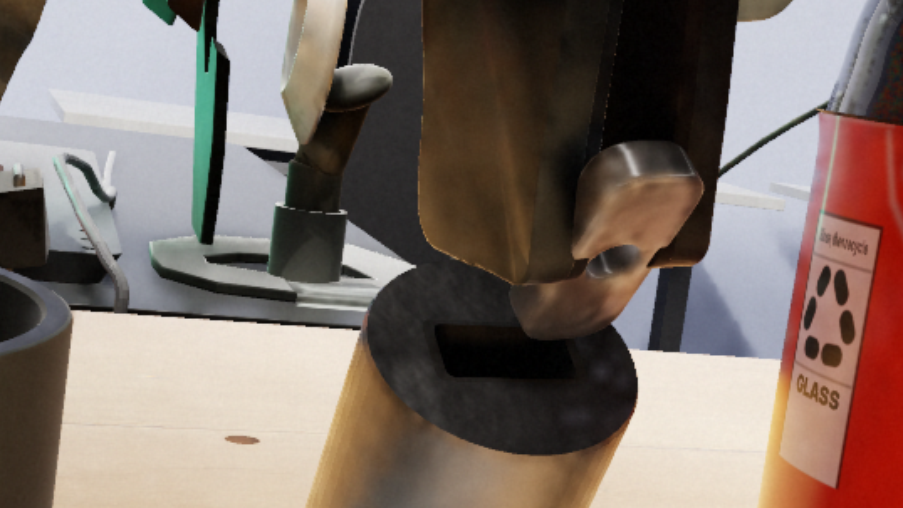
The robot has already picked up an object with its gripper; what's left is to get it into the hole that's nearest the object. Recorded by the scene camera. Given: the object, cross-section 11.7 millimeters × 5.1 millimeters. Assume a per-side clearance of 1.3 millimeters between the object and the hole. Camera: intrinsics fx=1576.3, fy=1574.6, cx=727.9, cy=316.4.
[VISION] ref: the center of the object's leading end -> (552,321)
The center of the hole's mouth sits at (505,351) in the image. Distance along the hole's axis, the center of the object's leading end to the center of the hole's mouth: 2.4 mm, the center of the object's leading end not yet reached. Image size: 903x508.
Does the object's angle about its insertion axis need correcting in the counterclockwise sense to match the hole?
No.
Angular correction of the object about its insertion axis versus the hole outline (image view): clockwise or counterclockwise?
clockwise
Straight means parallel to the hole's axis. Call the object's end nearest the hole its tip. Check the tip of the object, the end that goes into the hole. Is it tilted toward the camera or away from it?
Away from it
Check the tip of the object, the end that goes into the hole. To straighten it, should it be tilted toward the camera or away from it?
Toward the camera
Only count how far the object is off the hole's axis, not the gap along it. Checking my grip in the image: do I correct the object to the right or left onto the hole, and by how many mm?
Left, 3.3 mm
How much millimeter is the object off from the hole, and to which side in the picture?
3.3 mm to the right
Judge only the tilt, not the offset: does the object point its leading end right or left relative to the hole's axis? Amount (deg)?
left, 8°
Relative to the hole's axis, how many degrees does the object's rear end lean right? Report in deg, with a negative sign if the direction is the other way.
8
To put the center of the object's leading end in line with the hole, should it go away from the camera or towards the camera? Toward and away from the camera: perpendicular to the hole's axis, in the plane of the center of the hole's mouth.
towards
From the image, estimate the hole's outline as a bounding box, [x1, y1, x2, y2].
[431, 323, 579, 379]
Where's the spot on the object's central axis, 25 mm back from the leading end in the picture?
(658,161)
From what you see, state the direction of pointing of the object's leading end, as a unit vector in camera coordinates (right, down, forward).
[-0.47, 0.61, 0.64]
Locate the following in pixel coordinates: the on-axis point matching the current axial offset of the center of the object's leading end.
(512,335)
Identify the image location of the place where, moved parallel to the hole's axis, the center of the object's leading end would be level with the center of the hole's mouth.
(545,338)
